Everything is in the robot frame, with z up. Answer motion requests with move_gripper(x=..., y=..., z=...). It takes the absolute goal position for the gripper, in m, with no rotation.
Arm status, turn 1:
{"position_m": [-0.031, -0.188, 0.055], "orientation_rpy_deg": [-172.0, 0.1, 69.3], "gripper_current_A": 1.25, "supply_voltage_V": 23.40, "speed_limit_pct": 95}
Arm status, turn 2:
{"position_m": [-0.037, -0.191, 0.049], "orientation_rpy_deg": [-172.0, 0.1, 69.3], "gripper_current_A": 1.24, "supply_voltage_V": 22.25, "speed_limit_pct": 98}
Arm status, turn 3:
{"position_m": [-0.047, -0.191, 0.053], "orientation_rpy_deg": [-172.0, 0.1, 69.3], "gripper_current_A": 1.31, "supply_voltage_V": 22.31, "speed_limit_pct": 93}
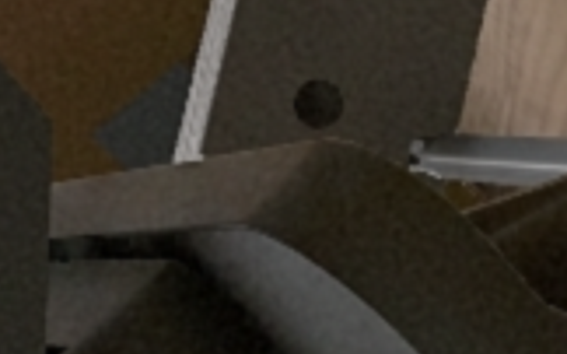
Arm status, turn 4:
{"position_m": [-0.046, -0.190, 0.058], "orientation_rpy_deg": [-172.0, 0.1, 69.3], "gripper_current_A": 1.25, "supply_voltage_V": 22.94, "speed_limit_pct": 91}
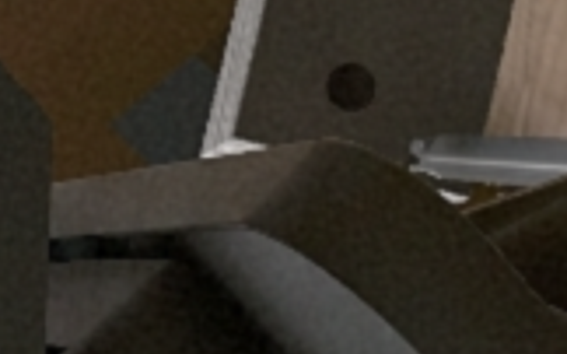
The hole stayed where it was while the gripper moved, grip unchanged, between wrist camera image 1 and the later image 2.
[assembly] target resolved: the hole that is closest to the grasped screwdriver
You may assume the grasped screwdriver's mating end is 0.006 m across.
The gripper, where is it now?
[-0.046, -0.190, 0.058]

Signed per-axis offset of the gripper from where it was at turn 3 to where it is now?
[0.001, 0.001, 0.005]

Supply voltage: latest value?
22.94 V
